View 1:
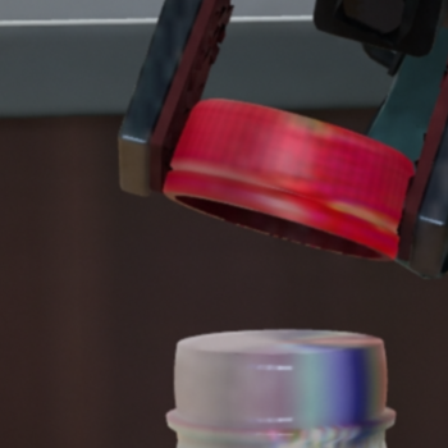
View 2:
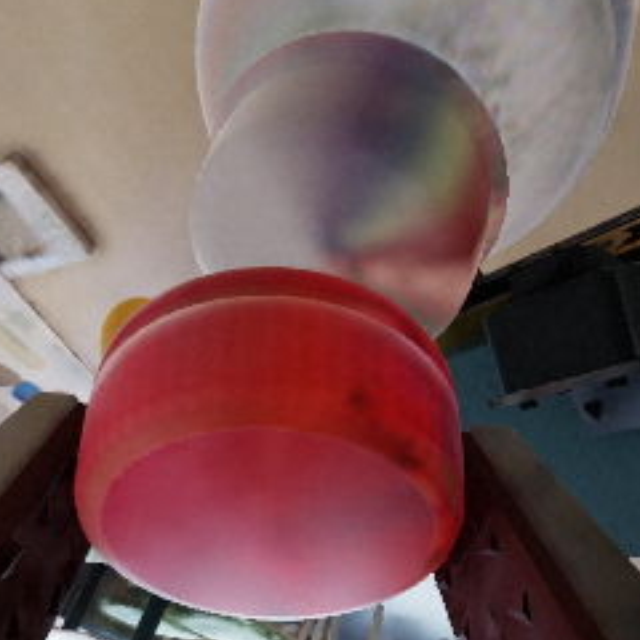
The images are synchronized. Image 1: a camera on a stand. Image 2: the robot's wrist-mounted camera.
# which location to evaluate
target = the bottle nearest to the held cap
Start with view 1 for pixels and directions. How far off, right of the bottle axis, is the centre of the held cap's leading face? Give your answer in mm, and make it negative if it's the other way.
-0.1

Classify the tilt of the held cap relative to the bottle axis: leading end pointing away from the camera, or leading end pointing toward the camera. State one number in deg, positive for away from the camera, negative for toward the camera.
-10.0

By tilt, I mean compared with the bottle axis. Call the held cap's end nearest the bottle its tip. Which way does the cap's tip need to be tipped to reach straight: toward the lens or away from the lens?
Away from the lens, by 10.0°.

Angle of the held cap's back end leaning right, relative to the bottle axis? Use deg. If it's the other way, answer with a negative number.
16.8

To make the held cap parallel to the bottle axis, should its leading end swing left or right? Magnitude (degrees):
right, 16.8°

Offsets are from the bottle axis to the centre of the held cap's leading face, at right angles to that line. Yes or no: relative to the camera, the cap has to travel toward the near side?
No

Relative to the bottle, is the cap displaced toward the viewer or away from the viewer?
Toward the viewer
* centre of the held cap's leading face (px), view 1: (278, 227)
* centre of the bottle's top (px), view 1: (280, 342)
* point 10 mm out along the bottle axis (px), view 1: (279, 284)
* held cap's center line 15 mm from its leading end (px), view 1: (302, 142)
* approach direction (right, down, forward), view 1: [0.01, 0.99, 0.11]
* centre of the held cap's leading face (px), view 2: (272, 420)
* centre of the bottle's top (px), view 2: (321, 266)
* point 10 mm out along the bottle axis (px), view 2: (297, 325)
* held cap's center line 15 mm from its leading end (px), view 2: (266, 524)
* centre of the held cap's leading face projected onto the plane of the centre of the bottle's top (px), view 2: (321, 296)
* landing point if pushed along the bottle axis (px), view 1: (279, 345)

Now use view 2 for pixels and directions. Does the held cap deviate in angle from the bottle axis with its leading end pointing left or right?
left

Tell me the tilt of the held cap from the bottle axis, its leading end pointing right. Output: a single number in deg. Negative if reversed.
-13.0
